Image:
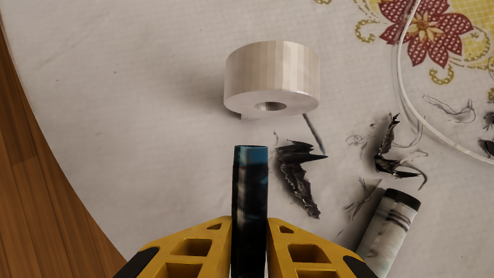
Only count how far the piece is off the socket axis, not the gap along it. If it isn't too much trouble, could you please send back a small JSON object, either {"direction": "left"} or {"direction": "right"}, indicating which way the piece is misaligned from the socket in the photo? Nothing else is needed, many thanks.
{"direction": "left"}

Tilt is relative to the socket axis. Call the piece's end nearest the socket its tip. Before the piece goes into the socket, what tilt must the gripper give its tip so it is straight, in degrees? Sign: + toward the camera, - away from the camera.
-7°

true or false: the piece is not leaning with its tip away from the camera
true

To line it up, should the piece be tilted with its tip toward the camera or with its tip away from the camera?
Tilt it 7° with its tip away from the camera.

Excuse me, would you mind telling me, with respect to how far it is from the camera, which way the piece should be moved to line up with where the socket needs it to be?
Farther from the camera

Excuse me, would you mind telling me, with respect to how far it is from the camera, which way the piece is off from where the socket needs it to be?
Too near the camera

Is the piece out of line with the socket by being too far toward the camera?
Yes
